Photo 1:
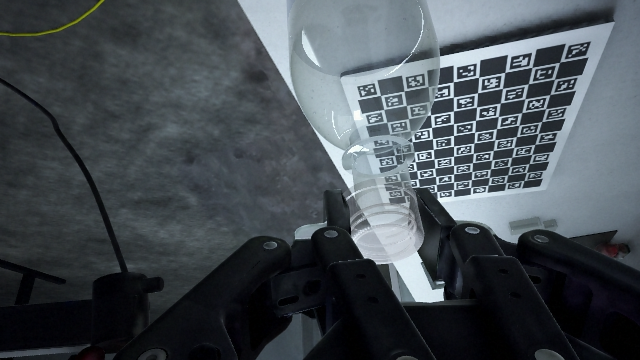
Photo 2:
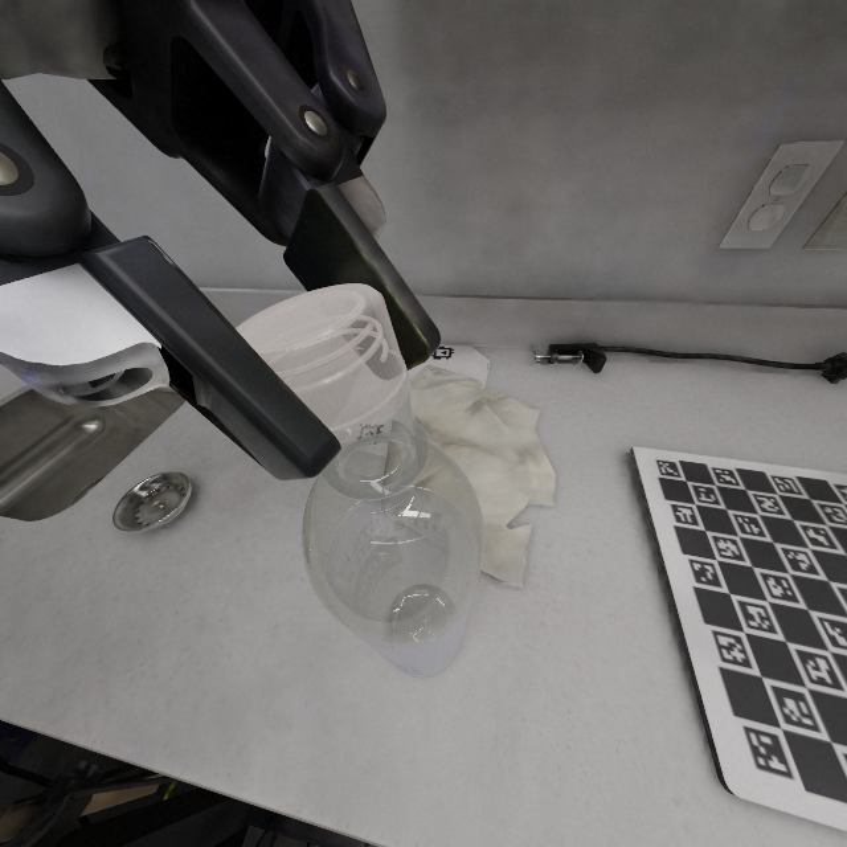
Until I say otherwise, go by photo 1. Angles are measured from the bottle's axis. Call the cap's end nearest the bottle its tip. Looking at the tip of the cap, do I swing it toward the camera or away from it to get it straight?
Toward
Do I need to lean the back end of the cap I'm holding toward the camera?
No.
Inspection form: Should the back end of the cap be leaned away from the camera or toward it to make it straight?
The back end should be leaned 11° away from the camera.
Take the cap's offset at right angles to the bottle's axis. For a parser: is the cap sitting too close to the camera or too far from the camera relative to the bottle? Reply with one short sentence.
It is too close to the camera.
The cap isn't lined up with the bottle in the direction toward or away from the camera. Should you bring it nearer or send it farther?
Farther
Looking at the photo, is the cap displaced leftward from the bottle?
Yes
